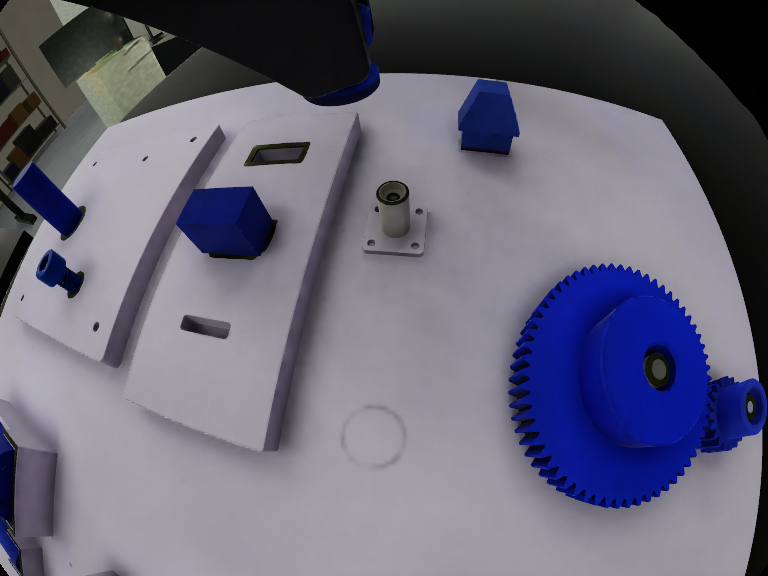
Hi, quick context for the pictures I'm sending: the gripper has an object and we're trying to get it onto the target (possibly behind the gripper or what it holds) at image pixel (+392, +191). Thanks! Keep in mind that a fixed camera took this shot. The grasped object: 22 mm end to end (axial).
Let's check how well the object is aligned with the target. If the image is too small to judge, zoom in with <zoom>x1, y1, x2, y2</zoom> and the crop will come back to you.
<zoom>230, 20, 450, 240</zoom>
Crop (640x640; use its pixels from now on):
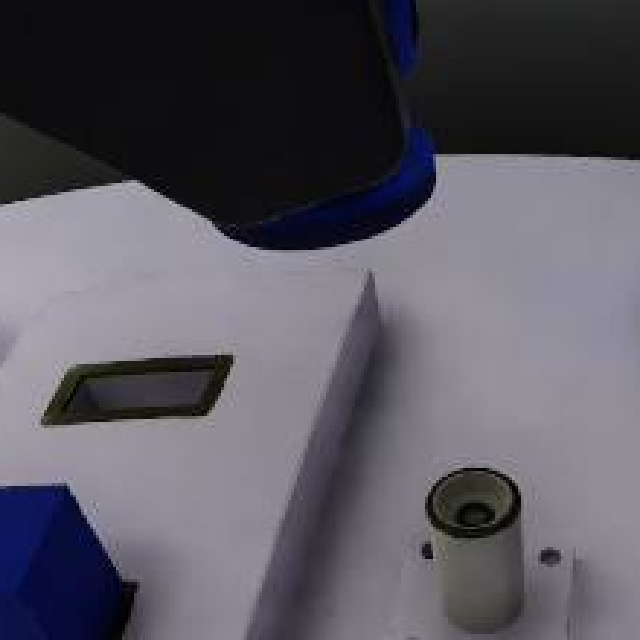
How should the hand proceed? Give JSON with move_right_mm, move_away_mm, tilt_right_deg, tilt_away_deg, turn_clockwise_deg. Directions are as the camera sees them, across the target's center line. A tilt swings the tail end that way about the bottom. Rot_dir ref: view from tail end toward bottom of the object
{"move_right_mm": 7.3, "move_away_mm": 1.1, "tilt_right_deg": -1, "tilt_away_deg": 1, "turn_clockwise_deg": 0}
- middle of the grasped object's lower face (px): (323, 196)
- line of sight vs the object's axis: 62°
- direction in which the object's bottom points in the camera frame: [0.08, 0.43, 0.90]
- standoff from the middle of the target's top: 31.8 mm
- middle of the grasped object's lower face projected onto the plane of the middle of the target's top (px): (390, 520)
